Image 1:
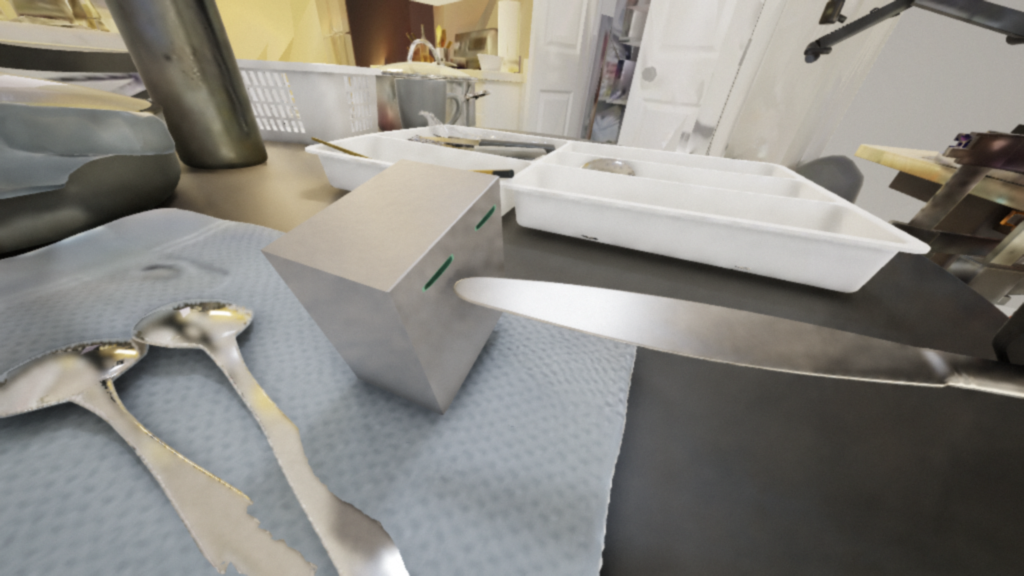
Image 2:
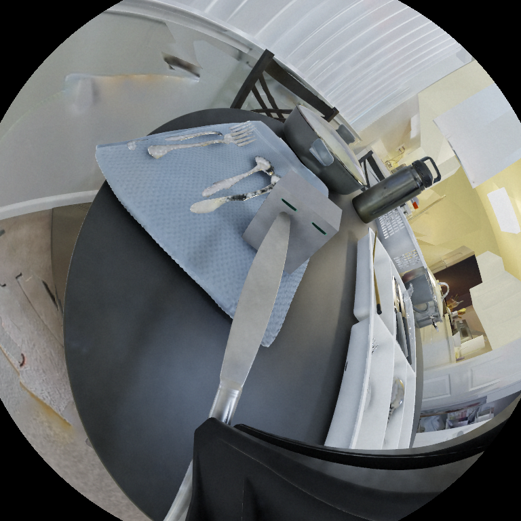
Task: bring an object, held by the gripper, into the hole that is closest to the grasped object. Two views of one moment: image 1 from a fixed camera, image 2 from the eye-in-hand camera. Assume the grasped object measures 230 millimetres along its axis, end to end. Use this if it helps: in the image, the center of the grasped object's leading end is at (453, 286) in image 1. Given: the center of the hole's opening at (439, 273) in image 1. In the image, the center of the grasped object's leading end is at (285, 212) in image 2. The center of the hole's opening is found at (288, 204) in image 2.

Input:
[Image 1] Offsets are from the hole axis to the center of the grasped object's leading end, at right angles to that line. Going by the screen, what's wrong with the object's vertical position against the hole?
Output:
It's low

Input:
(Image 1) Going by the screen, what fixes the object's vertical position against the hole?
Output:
Bring it higher

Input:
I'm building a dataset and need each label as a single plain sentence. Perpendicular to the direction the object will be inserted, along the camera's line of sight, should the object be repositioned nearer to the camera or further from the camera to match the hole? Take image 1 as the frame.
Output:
It should be repositioned nearer to the camera.

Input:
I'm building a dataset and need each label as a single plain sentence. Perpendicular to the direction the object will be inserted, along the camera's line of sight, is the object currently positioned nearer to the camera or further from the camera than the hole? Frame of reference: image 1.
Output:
It is positioned further from the camera.

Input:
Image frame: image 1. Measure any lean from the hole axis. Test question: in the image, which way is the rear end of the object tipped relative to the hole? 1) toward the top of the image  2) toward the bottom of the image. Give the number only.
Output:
1

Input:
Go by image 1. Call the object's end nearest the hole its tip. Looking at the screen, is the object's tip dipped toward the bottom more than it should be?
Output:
Yes

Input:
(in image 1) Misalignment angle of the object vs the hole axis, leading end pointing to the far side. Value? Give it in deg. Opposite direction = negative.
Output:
-10

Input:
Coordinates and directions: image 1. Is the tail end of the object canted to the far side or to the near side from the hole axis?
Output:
far side
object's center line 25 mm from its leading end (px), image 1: (545, 301)
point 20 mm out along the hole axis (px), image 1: (510, 293)
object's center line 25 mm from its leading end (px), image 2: (278, 235)
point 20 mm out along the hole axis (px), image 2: (279, 217)
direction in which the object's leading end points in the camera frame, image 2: [0.26, -0.73, 0.63]
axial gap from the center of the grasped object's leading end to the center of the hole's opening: 2.6 mm
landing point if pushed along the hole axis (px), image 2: (286, 211)
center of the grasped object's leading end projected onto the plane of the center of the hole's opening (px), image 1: (445, 283)

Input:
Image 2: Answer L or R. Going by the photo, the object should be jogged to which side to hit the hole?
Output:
R

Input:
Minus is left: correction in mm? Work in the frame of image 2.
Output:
1.2 mm
